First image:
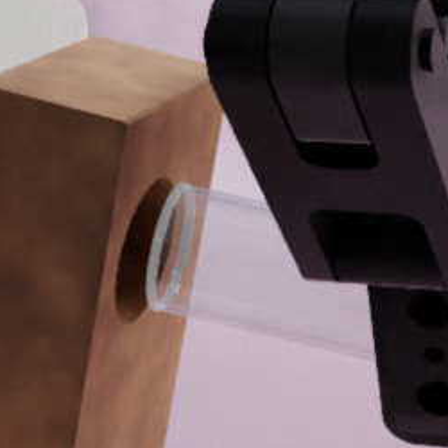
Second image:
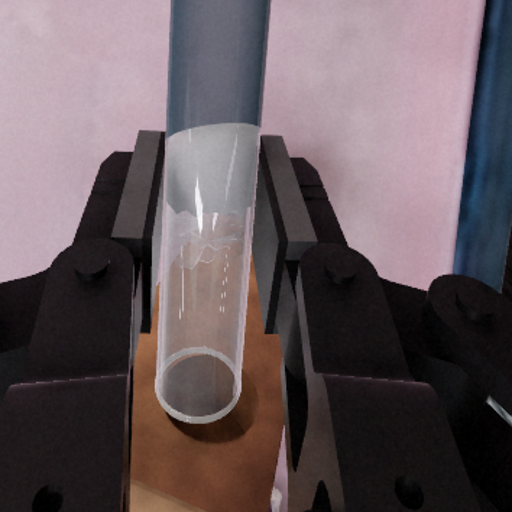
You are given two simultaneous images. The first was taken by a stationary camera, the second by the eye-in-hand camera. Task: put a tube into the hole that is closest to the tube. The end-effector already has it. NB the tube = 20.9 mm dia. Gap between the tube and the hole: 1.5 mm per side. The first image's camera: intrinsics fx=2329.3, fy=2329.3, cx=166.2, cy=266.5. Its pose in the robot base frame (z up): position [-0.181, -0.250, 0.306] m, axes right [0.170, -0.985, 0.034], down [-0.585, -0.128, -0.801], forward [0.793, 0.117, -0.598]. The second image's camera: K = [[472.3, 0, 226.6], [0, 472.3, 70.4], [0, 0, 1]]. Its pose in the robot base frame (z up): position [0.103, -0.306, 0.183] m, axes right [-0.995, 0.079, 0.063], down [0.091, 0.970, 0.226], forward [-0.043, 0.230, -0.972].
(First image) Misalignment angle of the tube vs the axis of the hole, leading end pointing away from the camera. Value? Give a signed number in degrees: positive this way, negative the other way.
-5
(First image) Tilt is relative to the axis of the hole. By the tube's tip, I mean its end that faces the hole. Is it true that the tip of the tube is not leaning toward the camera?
No
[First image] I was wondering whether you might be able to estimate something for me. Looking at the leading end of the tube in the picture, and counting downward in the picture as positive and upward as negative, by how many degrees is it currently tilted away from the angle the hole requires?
+2°
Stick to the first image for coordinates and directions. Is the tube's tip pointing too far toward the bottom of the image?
Yes
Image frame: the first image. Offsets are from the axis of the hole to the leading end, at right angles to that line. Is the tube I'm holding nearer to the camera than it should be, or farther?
It's farther than it should be.
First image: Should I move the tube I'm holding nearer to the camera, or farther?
I should move it nearer.
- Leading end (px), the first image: x=166, y=245
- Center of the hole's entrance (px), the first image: x=146, y=250
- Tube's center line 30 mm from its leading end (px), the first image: x=349, y=288
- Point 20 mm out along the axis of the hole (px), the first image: x=264, y=284
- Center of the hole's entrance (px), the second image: x=210, y=394
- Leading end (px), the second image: x=198, y=385
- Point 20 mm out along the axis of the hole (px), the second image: x=222, y=324
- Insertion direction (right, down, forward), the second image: [-0.15, 0.97, 0.21]
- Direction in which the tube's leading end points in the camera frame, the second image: [-0.06, 0.98, 0.20]
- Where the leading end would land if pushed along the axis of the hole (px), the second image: x=197, y=391
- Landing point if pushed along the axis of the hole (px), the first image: x=154, y=242
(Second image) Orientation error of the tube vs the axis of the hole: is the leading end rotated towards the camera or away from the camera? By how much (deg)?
0°
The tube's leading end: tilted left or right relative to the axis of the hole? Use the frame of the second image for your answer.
Right
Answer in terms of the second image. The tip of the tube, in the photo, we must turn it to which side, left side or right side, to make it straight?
left
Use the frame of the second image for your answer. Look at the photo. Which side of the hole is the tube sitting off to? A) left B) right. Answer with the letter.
A
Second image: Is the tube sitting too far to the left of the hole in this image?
Yes
